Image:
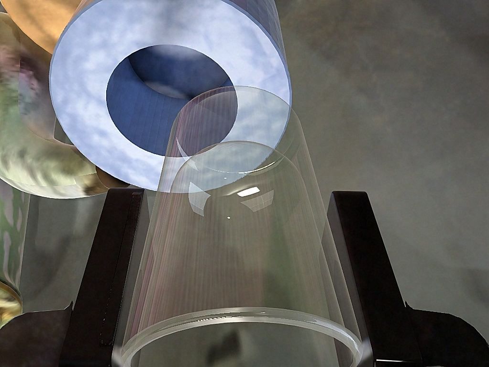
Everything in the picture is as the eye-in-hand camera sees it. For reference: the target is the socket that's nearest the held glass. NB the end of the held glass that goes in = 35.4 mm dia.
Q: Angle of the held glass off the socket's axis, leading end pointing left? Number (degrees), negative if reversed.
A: 1
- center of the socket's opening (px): (172, 105)
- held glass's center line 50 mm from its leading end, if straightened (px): (240, 317)
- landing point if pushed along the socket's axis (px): (235, 85)
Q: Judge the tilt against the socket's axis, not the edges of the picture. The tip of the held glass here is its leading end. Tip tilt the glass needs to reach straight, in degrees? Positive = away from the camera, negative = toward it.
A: +7°
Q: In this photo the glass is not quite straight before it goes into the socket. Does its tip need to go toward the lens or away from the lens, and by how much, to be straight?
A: Away from the lens, 7°
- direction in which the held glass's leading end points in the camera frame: [-0.03, -0.74, 0.67]
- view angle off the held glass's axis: 42 degrees
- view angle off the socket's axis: 33 degrees
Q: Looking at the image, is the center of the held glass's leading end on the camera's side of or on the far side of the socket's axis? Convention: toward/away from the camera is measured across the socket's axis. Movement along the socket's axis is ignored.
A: camera's side
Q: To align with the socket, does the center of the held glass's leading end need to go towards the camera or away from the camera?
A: away
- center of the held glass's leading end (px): (236, 134)
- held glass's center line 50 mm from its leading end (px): (241, 336)
